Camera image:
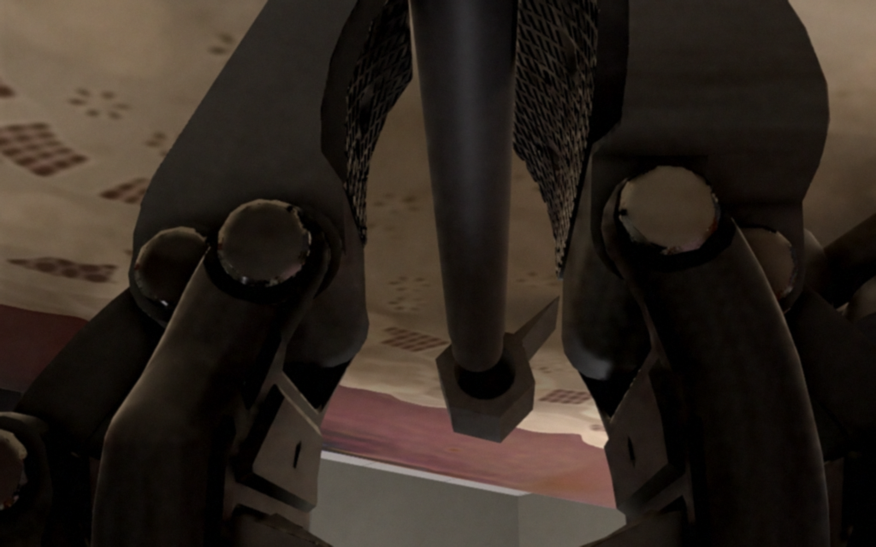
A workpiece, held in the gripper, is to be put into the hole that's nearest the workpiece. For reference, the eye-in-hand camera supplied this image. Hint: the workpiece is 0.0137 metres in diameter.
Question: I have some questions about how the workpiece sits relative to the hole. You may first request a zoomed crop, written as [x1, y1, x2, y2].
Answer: [380, 250, 570, 440]
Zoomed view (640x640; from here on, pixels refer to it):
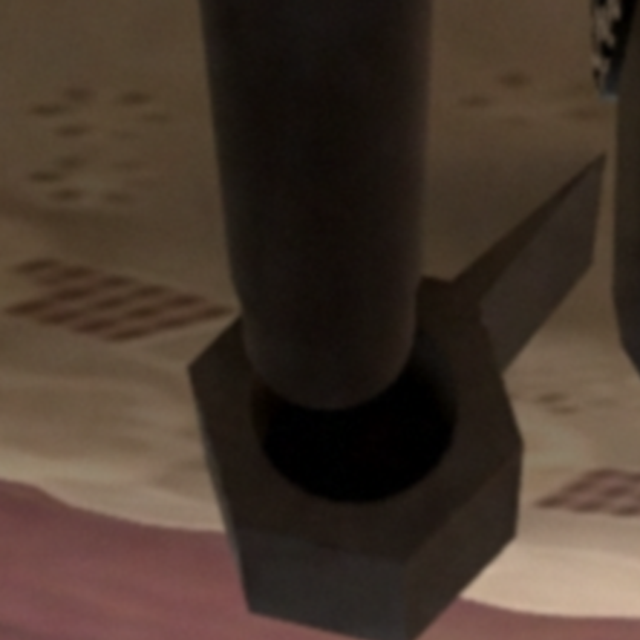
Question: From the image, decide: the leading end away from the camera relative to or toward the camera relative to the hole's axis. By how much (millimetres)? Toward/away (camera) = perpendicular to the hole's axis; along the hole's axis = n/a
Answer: away, 3 mm
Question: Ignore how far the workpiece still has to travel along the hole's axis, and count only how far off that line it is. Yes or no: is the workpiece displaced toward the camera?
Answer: No
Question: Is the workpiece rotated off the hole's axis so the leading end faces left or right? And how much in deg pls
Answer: left, 1°
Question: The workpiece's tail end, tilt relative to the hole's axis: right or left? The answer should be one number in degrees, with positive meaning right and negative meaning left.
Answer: +1
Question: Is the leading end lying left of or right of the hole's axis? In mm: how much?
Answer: left, 2 mm
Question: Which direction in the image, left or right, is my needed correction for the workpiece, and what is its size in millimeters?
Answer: Right, 2 mm
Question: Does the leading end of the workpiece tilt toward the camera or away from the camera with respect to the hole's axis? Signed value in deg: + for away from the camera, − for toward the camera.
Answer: +1
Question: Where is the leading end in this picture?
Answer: (328, 330)
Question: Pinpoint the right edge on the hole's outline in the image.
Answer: (458, 395)
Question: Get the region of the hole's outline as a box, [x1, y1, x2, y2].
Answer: [251, 304, 458, 502]
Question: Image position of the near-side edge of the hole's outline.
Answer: (361, 502)
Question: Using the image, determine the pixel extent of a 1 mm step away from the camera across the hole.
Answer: 12.4
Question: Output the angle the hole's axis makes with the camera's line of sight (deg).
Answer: 18°
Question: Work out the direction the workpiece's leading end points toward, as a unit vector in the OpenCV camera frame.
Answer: [0.05, 0.38, 0.92]
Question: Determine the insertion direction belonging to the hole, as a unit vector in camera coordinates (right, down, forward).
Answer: [0.06, 0.39, 0.92]
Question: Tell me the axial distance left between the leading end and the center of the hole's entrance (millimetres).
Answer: 10 mm
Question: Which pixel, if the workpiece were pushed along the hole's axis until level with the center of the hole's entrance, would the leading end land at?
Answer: (331, 371)
